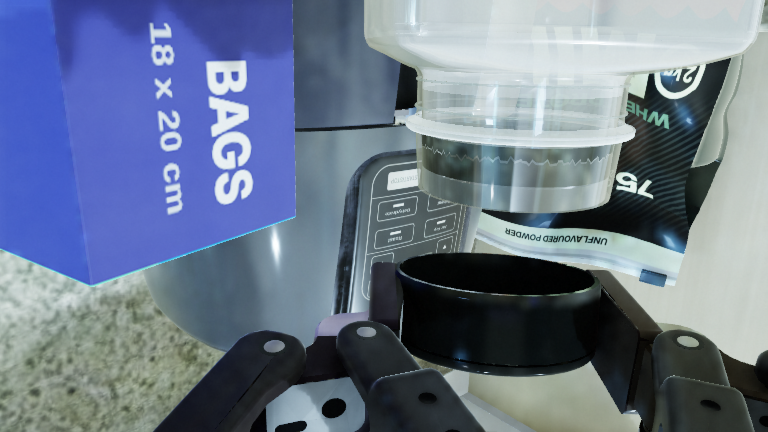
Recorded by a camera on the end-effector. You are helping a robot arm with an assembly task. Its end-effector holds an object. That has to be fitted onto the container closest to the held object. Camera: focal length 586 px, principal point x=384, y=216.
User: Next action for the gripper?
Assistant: Tilt the object's rear end 9 degrees to the far side, pivoting on its leading end. Move the object 2.6 mm right. Then guide it straight on.
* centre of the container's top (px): x=511, y=187
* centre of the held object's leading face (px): x=494, y=270
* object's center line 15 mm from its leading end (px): x=491, y=324
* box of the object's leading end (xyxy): [393, 252, 600, 296]
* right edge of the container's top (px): x=610, y=194
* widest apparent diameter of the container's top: 193 px
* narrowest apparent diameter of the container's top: 42 px
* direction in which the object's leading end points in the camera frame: [0.04, -0.99, -0.12]
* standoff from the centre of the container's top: 23.1 mm
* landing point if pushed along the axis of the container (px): x=500, y=187
